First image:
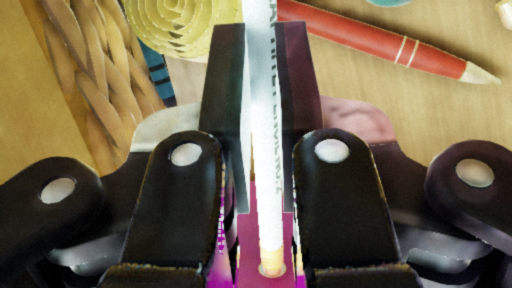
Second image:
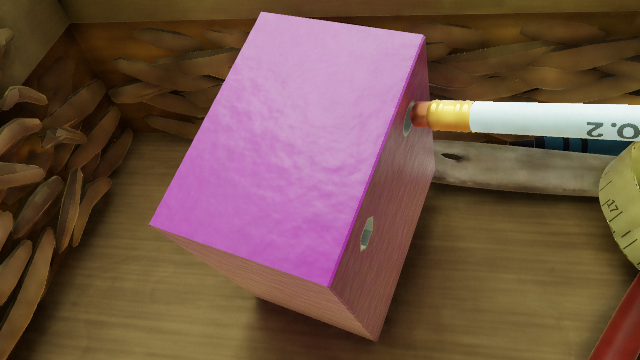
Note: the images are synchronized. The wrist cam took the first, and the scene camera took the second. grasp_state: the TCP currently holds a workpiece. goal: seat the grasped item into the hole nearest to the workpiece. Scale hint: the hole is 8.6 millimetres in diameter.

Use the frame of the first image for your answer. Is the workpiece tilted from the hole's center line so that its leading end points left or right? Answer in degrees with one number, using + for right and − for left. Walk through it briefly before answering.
Leading end at (272, 270)
50 mm back along its center line: (267, 165)
If it were straight, that would be at (269, 140)
The difference has a component of 2.3 px left
At about 3.42 px/mm, that's 2.3 / 3.42 = 0.7 mm
Its back end leans asin(0.7 / 50) = 1° that way, so its leading end points right
Answer: 1
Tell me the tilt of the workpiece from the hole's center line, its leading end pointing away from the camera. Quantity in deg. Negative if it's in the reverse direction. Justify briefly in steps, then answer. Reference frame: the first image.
If it were straight, the workpiece would be seen about 50° from end-on
It's seen about 34° from end-on
Its back end leans 50 - 34 = 16° toward the camera, so its leading end points away from the camera
Answer: 16
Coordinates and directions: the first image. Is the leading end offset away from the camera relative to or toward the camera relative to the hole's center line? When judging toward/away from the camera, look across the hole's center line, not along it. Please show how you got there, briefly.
The first image: leading end at (272, 270), hole at (272, 268)
The second image: leading end at (414, 114), hole at (409, 118)
Let g be the gap along the axis, d the offset away from the first image's camera, and s the offset to the right in the first image
s ≈ 0.2 mm
In the first image it looks -0.7 mm out along the axis: 0.76 g + 0.64 d = -0.7
In the second image it looks 1.1 mm out along the axis: 0.97 g + 0.19 d - 0.11 s = 1.1
Solving: g = 1.8 mm, d = -3.2 mm
Answer: toward
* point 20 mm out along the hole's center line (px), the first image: (271, 221)
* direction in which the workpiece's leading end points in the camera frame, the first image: [0.05, 0.76, 0.65]
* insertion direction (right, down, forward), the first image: [0.04, 0.90, 0.43]
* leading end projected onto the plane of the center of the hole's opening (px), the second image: (408, 113)
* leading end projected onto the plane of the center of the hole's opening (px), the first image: (273, 273)
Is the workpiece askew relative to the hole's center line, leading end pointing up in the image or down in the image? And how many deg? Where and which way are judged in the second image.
down, 8 deg
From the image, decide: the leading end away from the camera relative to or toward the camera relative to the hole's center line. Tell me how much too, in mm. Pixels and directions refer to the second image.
toward, 2.8 mm
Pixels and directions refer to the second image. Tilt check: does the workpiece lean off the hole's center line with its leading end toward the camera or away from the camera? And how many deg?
away, 13 deg
